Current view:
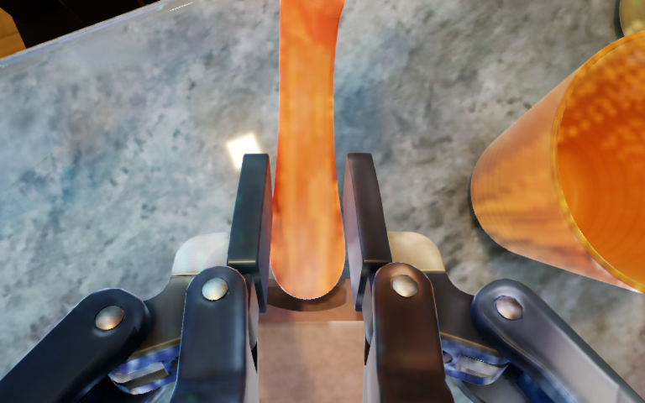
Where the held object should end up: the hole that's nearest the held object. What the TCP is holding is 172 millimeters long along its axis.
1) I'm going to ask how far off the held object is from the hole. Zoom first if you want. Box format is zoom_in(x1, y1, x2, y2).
zoom_in(130, 0, 500, 370)
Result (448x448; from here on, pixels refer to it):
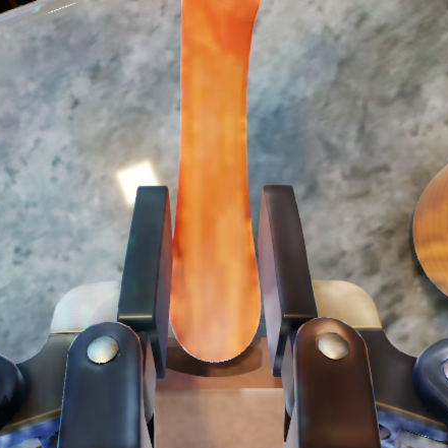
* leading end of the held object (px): (213, 353)
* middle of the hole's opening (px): (212, 361)
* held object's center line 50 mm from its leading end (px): (217, 202)
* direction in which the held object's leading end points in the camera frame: [-0.04, 0.81, 0.59]
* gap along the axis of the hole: 4.4 mm
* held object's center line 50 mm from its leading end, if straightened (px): (217, 187)
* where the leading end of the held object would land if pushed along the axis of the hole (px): (213, 365)
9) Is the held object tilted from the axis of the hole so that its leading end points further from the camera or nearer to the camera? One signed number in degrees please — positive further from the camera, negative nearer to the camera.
+9
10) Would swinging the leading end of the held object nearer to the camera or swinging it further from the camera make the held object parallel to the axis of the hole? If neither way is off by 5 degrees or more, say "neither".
nearer
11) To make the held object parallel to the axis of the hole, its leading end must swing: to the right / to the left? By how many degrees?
0 degrees
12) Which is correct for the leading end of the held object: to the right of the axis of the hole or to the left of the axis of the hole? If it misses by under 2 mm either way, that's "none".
none
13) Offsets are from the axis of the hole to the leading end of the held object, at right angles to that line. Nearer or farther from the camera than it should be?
nearer
